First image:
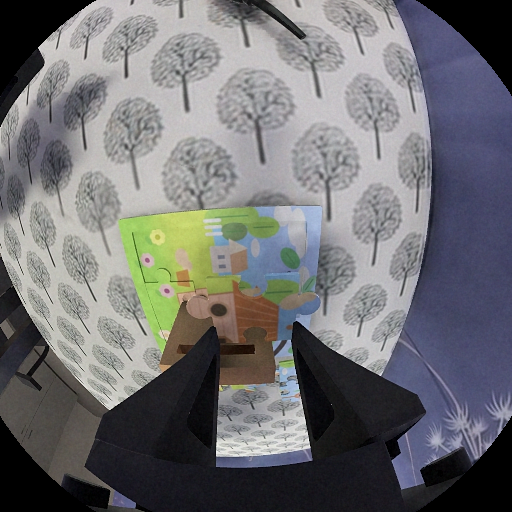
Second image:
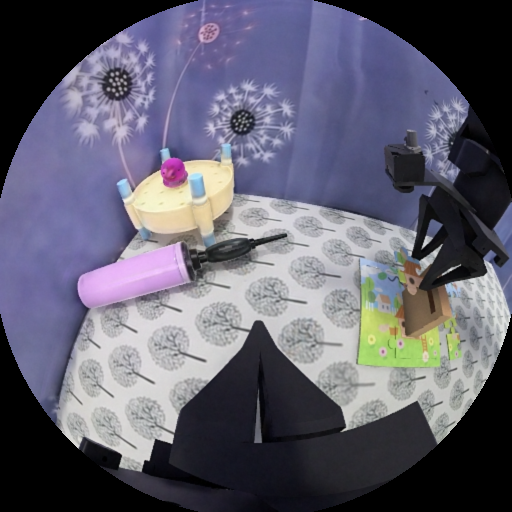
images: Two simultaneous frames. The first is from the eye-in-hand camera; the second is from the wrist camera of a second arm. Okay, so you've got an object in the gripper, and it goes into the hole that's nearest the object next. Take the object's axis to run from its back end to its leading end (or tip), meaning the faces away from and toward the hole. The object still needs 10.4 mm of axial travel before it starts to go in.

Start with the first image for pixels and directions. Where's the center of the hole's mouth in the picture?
(215, 349)

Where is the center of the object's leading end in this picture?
(255, 341)

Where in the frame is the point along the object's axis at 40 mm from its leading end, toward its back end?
(254, 279)

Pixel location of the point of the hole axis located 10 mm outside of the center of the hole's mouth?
(212, 338)

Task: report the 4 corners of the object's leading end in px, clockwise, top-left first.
(217, 340), (292, 337), (293, 340), (217, 343)

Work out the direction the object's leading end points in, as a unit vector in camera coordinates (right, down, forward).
[0.01, 0.91, 0.41]

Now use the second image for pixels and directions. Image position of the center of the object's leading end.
(422, 273)

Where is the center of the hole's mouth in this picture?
(429, 294)

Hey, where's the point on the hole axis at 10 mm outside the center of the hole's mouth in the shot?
(424, 292)

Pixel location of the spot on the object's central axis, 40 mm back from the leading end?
(398, 265)

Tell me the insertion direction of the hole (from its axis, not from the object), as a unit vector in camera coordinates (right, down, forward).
[0.95, 0.25, -0.19]

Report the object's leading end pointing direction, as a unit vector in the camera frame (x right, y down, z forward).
[0.95, 0.26, -0.18]

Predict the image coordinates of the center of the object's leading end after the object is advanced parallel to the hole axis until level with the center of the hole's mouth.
(427, 275)

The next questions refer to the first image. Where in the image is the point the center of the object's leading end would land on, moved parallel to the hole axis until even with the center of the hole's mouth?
(255, 352)

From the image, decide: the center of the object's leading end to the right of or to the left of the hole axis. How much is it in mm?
right, 23.5 mm

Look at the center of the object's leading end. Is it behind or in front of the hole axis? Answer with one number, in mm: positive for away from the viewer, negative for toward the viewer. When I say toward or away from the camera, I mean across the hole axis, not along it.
-5.7

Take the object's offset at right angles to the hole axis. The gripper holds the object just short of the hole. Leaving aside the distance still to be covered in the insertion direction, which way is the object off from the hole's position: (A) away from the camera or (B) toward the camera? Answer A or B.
B

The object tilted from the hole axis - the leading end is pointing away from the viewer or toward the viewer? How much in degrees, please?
away, 0.7°
